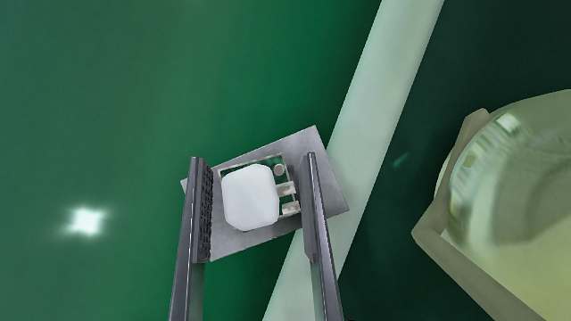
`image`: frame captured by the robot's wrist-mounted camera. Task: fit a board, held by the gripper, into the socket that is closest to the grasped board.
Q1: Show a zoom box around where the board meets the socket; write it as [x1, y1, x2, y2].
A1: [170, 110, 330, 270]
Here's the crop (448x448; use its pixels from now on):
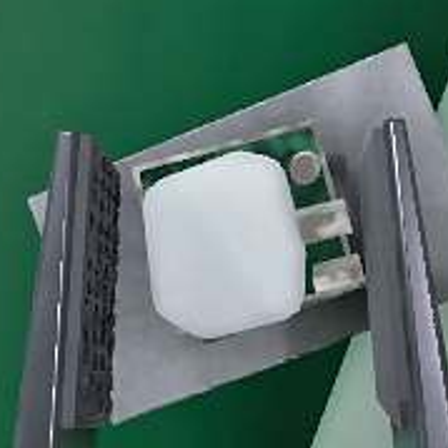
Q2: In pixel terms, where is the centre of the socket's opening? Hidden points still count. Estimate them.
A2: (259, 233)
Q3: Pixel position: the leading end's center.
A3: (250, 225)
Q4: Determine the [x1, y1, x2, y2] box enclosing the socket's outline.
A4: [142, 118, 380, 346]
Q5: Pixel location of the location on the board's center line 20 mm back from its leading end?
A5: (238, 244)
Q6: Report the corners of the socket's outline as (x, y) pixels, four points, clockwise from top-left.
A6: (142, 189), (315, 118), (380, 280), (203, 346)
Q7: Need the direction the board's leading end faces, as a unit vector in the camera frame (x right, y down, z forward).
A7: [0.00, -0.05, 1.00]
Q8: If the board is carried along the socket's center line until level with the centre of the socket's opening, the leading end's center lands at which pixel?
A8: (258, 221)
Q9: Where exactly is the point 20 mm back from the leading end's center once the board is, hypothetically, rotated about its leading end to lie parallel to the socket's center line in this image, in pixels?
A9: (227, 238)
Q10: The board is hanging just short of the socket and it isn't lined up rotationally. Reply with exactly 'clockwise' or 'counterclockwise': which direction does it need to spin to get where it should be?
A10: counterclockwise
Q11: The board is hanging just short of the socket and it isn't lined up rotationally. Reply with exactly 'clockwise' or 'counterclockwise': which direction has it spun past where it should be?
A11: clockwise
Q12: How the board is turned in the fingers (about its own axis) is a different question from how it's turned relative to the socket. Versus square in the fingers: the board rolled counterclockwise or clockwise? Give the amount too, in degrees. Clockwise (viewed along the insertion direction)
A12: Counterclockwise, 13°
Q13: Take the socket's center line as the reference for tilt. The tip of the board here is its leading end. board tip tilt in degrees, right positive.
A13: -6
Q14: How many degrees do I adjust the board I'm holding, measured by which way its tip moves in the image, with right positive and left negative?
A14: 6°
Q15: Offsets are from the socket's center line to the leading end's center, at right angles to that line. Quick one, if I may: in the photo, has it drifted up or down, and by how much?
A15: Up, 2.9 mm
